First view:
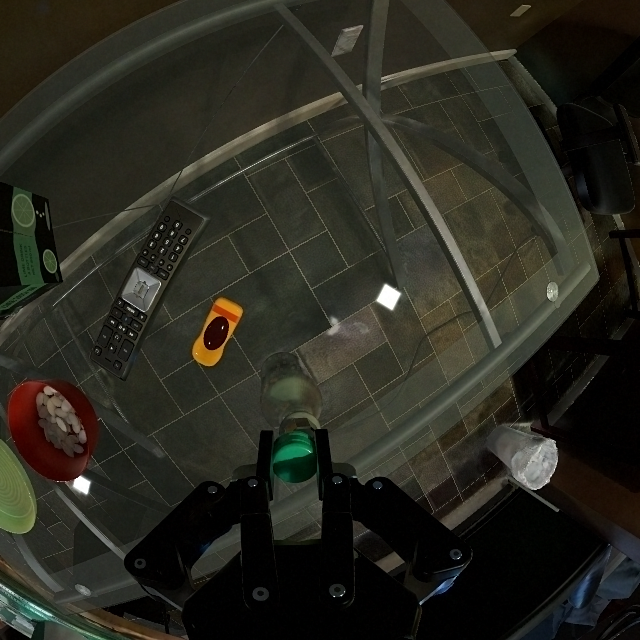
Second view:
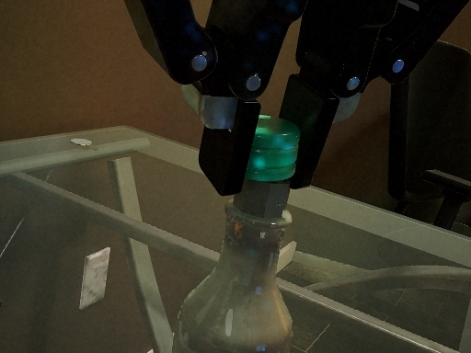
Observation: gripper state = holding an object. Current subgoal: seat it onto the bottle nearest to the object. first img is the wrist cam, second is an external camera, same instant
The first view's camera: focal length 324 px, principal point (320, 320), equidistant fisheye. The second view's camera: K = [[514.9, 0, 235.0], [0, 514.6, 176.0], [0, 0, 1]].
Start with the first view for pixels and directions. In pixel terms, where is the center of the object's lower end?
(294, 449)
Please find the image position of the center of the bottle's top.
(303, 441)
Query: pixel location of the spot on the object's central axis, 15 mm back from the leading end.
(295, 463)
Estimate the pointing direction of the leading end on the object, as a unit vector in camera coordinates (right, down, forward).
[-0.09, -0.12, 0.99]
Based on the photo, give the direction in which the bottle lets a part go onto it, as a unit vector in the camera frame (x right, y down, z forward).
[-0.19, -0.09, 0.98]
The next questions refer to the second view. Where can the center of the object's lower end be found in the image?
(259, 168)
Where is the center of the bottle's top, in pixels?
(266, 174)
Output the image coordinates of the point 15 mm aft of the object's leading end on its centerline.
(264, 129)
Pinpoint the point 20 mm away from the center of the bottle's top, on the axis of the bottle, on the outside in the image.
(276, 123)
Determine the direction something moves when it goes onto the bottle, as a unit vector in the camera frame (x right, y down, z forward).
[-0.18, 0.94, 0.29]
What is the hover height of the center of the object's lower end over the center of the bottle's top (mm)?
3.6 mm
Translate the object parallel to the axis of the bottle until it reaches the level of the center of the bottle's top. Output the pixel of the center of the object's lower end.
(257, 177)
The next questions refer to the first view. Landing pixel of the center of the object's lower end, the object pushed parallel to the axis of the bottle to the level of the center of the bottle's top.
(293, 447)
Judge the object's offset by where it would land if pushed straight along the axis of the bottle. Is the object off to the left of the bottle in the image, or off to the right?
It's off to the left.
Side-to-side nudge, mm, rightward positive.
6.4 mm
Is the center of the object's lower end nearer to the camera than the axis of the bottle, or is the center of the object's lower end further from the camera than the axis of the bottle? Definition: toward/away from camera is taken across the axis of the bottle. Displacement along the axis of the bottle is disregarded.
further
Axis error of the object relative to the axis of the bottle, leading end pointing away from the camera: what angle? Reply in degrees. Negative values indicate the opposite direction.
-1
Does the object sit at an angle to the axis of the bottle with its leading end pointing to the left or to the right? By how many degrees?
right, 6°
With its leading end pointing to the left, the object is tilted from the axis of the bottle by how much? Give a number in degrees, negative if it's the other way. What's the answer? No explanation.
-6
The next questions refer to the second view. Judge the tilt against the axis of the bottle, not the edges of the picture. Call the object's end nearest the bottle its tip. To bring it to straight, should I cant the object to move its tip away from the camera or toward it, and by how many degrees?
Tip toward the camera, 5°
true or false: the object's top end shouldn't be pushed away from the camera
false
